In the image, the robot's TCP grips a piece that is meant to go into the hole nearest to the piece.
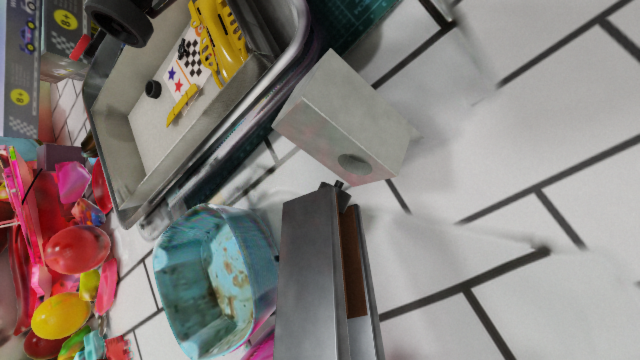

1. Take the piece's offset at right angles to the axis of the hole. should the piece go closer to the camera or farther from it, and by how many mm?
closer to the camera, 2.2 mm
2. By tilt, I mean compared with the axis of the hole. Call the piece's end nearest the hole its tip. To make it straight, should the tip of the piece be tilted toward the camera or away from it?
The tip should be tilted 17° away from the camera.
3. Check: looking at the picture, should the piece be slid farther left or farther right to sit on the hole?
Farther right
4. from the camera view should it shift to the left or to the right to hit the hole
to the right
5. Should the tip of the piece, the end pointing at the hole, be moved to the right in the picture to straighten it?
No
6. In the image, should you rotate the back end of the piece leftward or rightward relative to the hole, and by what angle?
Rightward, 3°
